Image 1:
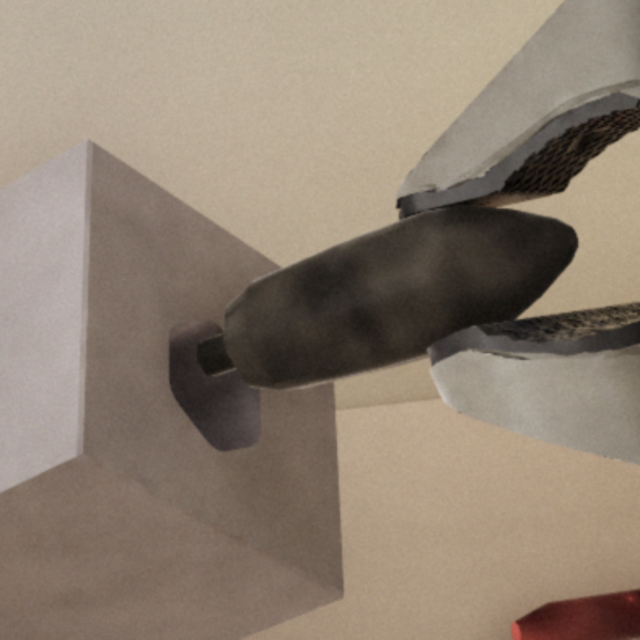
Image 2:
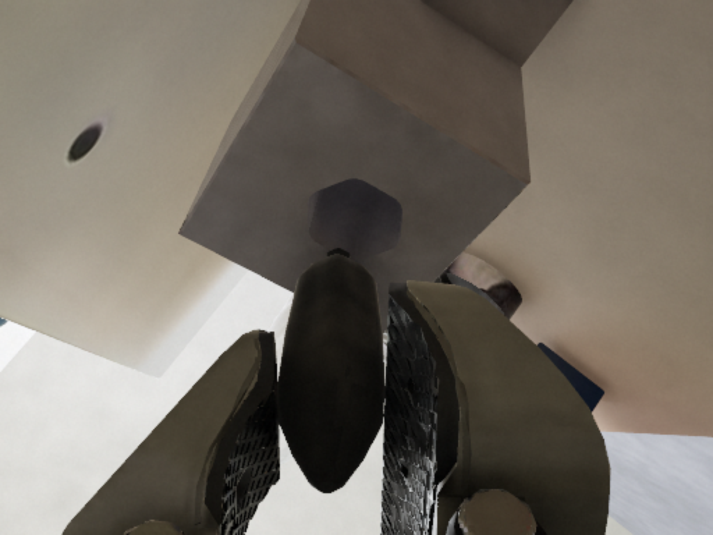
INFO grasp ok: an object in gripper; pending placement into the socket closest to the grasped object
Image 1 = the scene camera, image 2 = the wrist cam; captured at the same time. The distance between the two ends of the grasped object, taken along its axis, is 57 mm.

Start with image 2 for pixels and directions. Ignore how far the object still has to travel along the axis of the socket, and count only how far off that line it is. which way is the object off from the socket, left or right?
left

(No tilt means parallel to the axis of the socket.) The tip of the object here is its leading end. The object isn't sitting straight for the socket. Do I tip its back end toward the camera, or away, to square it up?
Away

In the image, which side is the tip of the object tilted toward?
Left

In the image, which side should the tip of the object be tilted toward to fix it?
Right

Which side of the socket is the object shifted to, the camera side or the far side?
The far side, 7 mm.
